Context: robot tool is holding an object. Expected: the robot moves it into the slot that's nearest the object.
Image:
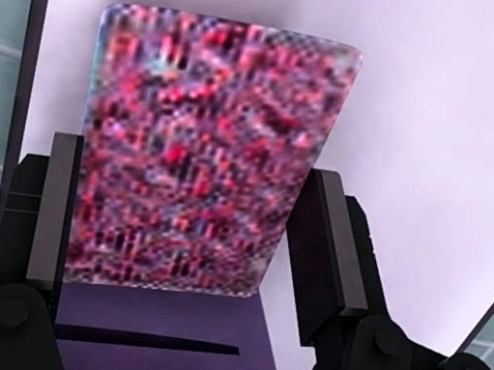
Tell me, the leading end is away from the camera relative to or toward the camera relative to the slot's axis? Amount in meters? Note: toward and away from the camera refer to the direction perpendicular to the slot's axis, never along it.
0.0032 m away
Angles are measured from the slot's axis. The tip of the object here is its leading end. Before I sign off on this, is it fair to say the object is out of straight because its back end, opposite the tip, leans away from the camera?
No
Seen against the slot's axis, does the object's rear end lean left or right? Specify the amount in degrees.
1.3° left
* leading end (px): [159, 288]
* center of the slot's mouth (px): [141, 339]
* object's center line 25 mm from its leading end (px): [177, 228]
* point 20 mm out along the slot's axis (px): [157, 293]
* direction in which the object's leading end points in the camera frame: [-0.25, 0.81, 0.54]
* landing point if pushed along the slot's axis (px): [144, 330]
